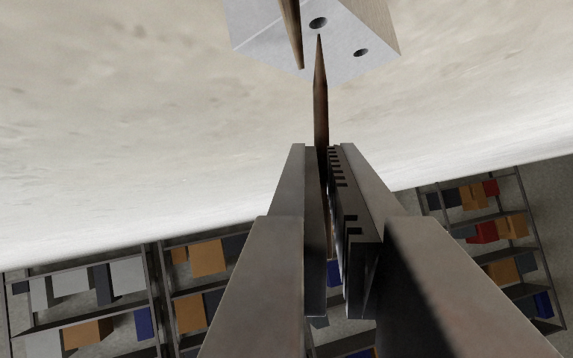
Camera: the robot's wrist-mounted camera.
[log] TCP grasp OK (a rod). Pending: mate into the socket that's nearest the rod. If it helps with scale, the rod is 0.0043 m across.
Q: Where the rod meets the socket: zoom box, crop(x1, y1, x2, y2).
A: crop(250, 0, 410, 160)
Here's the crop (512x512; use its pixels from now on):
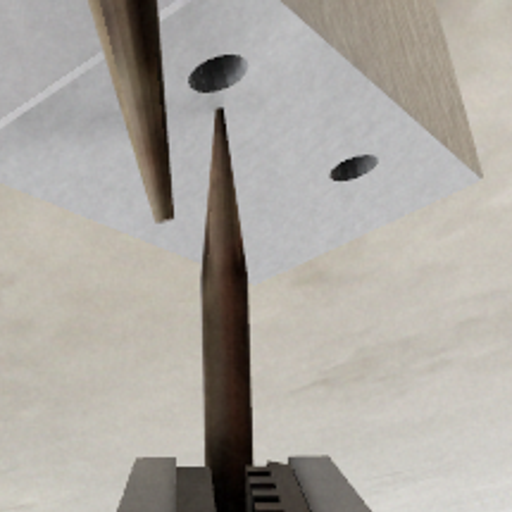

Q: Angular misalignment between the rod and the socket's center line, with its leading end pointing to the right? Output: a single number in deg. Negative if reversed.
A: 11

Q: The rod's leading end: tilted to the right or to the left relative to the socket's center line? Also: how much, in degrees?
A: right, 11°

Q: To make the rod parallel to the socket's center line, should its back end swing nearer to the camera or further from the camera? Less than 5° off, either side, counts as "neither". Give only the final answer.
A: neither

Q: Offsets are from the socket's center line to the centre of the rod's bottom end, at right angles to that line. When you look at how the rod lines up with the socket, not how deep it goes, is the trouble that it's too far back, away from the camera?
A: Yes

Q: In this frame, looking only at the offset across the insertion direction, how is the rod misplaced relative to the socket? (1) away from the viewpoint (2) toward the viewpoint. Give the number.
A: 1

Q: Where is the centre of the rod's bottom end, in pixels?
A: [219, 109]

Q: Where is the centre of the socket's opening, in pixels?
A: [218, 74]

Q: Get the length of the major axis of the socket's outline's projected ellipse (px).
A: 63 px

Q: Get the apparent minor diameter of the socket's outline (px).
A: 33 px

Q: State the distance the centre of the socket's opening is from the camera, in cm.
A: 10.3 cm

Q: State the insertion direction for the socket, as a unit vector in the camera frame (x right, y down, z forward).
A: [-0.21, -0.97, 0.13]

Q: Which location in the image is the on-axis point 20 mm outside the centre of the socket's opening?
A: [270, 288]

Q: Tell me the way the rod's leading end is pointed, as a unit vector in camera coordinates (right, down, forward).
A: [-0.02, -1.00, 0.08]

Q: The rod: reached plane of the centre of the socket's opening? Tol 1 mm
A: yes

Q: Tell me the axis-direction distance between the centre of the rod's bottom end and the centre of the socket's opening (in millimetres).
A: 0.4 mm

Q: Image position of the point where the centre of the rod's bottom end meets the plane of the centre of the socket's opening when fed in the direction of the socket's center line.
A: [218, 105]

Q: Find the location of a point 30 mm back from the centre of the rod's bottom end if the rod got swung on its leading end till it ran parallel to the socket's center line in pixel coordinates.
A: [294, 419]

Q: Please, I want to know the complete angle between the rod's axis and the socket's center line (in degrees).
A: 11°
